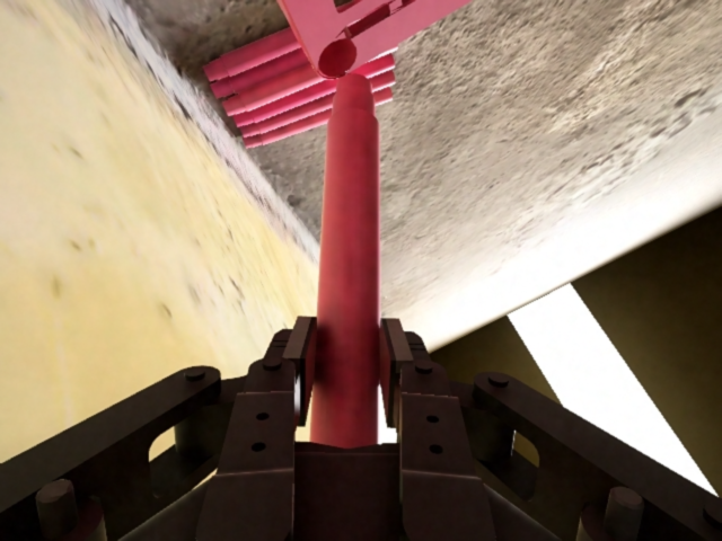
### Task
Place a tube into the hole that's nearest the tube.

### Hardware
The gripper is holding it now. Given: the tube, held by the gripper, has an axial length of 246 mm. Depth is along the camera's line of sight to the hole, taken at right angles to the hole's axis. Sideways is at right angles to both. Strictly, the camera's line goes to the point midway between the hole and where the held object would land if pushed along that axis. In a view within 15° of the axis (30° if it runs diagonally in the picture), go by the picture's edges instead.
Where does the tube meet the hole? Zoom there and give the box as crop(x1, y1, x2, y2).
crop(300, 0, 490, 190)
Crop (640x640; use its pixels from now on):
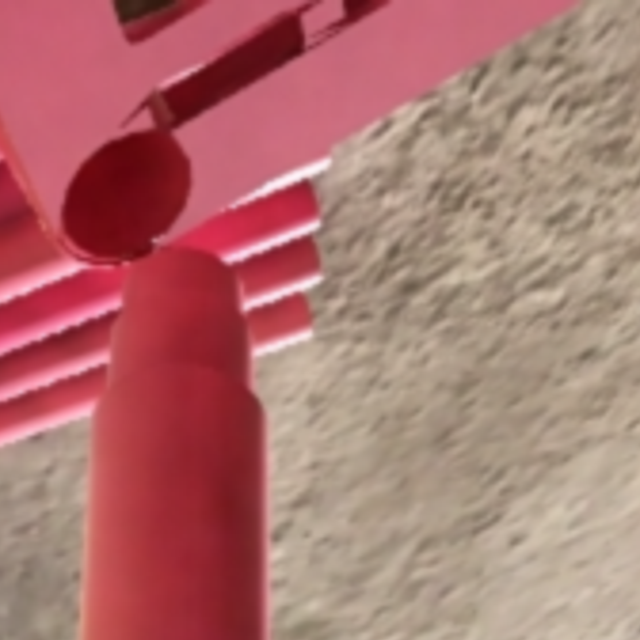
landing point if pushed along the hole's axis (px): (124, 200)
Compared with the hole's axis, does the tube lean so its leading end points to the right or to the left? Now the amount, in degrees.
23° right
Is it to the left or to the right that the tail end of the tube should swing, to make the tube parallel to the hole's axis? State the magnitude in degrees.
23° right
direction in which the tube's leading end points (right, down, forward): [0.01, -0.92, 0.39]
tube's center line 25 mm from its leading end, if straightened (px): (257, 419)
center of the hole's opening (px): (127, 196)
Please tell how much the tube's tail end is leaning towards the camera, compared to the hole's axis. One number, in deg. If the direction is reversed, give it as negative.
11
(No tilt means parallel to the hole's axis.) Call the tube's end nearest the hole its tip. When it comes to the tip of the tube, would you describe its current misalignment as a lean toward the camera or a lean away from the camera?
Away
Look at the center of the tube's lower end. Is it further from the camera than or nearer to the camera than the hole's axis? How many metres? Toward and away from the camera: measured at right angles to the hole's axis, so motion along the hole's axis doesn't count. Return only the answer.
0.000 m
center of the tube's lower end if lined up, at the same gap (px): (185, 292)
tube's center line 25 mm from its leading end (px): (179, 431)
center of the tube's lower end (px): (183, 297)
